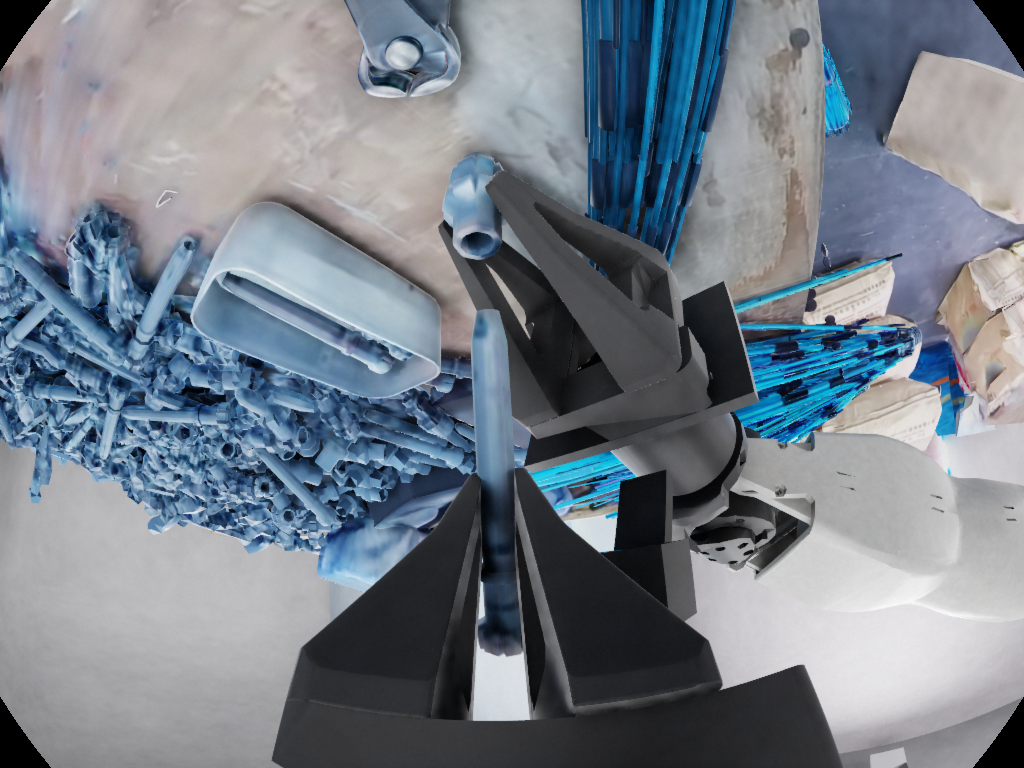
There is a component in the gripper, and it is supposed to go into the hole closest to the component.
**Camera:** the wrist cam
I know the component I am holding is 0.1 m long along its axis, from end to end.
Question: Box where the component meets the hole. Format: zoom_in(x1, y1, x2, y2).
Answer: zoom_in(360, 230, 610, 480)
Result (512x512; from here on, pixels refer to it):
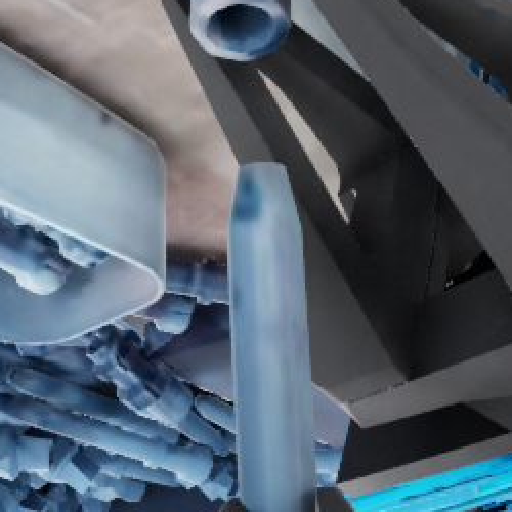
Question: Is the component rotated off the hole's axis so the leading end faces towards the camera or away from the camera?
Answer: Towards
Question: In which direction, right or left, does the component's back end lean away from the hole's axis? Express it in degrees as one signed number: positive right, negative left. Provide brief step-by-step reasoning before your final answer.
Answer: Leading end at (260, 168)
30 mm back along its center line: (272, 383)
If it were straight, that would be at (269, 368)
The difference has a component of 2.8 px right
At about 7.7 px/mm, that's 2.8 / 7.7 = 0.4 mm
Its back end leans asin(0.4 / 30) = 1° that way, so its leading end points left
Answer: 1
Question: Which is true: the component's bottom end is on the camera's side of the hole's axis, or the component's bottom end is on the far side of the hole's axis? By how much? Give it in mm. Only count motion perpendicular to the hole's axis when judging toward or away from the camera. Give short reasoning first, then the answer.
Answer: Leading end at (260, 168), hole at (240, 28)
Gap along the axis ≈ 21.7 mm
Pushed straight in, it lands at (256, 55)
Its miss has a component of 26.6 px away from the camera
Scale that way ≈ 4.47 px/mm
Offset = 26.6 / 4.47 = 6.0 mm
Answer: Far side, 6.0 mm
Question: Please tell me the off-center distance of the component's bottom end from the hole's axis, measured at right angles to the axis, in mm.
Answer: 6.4 mm
